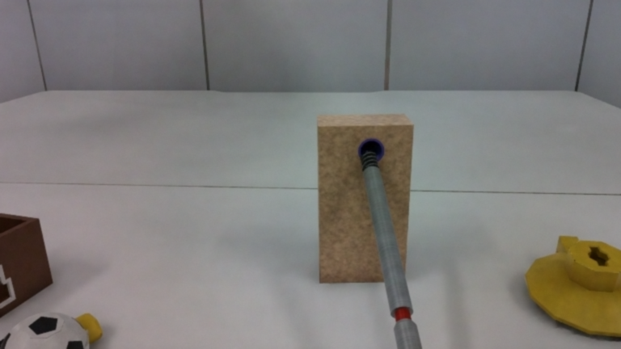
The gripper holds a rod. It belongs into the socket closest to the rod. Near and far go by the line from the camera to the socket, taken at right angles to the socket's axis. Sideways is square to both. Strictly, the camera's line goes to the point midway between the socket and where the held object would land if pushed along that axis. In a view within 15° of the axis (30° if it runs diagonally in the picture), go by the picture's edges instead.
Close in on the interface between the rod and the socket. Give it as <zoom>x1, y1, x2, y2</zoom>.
<zoom>320, 110, 420, 210</zoom>
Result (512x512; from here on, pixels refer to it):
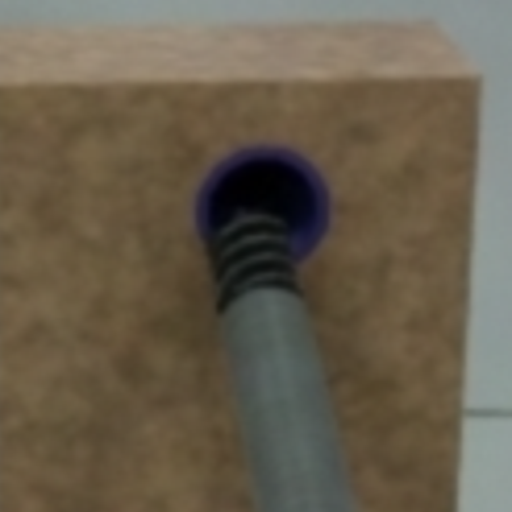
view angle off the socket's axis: 18°
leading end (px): [244, 228]

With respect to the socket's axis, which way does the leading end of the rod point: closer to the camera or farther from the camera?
closer

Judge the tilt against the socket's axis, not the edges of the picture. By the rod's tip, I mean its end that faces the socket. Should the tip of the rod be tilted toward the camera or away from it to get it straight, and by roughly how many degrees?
Away from the camera, 22°

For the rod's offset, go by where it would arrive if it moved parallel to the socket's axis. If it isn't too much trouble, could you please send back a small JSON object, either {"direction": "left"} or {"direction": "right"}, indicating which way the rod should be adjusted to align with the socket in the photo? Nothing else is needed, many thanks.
{"direction": "right"}

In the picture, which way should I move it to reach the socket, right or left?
right
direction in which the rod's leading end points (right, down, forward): [-0.05, -0.66, 0.75]
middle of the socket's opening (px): [262, 211]
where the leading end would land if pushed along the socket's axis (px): [240, 217]
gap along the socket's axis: 4.7 mm
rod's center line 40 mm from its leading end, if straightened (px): [288, 337]
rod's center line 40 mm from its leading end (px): [295, 460]
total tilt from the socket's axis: 23°
